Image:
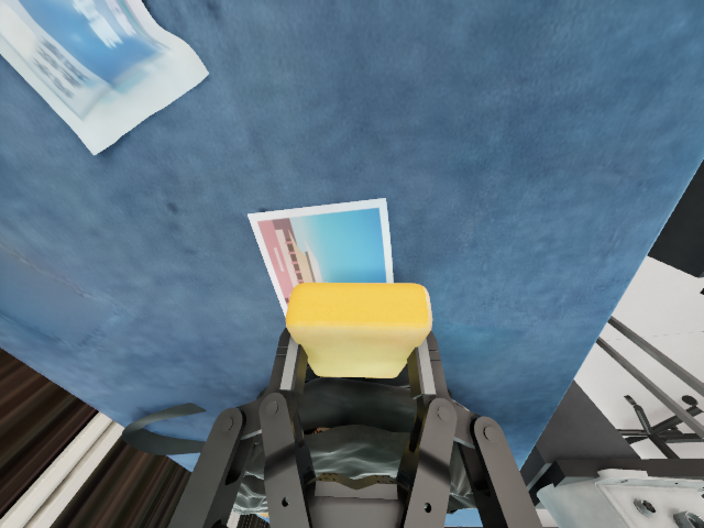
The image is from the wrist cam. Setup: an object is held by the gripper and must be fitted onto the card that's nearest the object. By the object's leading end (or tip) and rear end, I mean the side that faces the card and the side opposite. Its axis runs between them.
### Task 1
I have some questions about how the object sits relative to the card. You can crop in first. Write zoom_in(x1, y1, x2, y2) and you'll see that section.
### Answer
zoom_in(130, 70, 500, 440)
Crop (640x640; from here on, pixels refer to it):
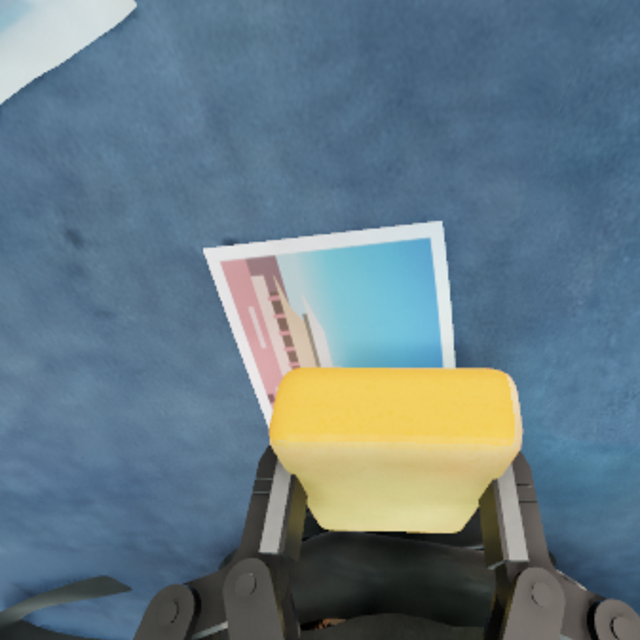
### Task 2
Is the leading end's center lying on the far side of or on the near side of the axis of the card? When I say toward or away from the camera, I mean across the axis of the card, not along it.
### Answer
Far side
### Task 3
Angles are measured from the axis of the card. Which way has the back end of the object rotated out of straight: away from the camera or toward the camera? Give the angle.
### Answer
Away from the camera, 21°
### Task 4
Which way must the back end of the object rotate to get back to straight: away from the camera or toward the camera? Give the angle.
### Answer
Toward the camera, 21°
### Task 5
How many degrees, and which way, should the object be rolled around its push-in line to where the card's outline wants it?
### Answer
7° counterclockwise.
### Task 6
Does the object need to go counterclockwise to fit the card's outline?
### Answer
Yes
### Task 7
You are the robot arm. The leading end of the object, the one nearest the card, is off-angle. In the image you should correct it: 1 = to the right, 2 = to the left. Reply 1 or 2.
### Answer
1
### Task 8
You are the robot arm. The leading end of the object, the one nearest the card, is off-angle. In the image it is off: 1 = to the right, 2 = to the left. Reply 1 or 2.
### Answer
2
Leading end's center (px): [393, 433]
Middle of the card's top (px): [352, 382]
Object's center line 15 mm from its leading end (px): [392, 470]
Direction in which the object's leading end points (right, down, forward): [0.02, -0.79, 0.61]
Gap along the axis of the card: 26.6 mm
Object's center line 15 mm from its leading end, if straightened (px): [392, 463]
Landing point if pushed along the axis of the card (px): [393, 391]
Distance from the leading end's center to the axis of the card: 19.6 mm
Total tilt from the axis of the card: 21°
